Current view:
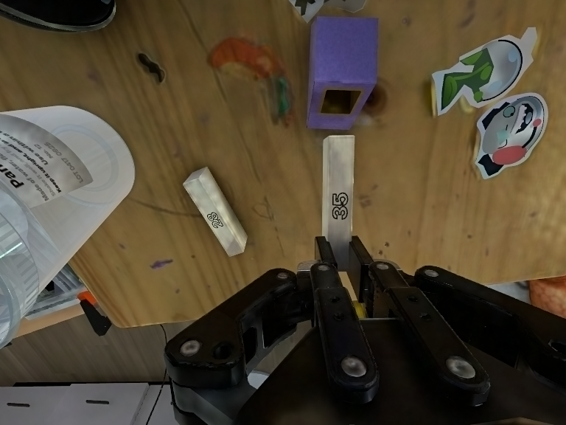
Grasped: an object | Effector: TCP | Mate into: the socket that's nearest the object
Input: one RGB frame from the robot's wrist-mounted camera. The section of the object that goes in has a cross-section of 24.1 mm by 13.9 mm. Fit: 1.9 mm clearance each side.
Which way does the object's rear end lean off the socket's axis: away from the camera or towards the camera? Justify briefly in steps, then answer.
If it were straight, the object would be seen about 71° from end-on
It's seen about 85° from end-on
Its rear end leans 85 - 71 = 14° away from the camera, so its leading end points towards the camera
Answer: Away

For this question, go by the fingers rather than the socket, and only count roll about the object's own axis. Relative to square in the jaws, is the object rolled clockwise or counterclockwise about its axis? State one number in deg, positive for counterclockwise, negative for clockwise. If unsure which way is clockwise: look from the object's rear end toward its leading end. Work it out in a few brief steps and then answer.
Across its leading end, its midline runs from (325, 137) to (350, 137)
Square in the fingers, that would run from (325, 137) to (350, 137)
So it's rolled about 0°
Answer: 0

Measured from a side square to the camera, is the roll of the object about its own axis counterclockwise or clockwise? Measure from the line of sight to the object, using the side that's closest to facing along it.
Clockwise

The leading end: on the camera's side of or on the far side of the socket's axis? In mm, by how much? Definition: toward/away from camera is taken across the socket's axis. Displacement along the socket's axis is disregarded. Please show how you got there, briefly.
Leading end at (337, 137), socket at (339, 102)
Gap along the axis ≈ 18.1 mm
Pushed straight in, it lands at (338, 106)
Its miss has a component of 3.3 px away from the camera
Scale that way ≈ 0.81 px/mm
Offset = 3.3 / 0.81 = 4.1 mm
Answer: Far side, 4.1 mm
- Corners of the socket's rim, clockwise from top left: (326, 89), (361, 90), (349, 114), (320, 113)
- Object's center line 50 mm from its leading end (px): (336, 224)
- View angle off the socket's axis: 65 degrees
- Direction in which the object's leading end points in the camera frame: [-0.01, -0.99, -0.17]
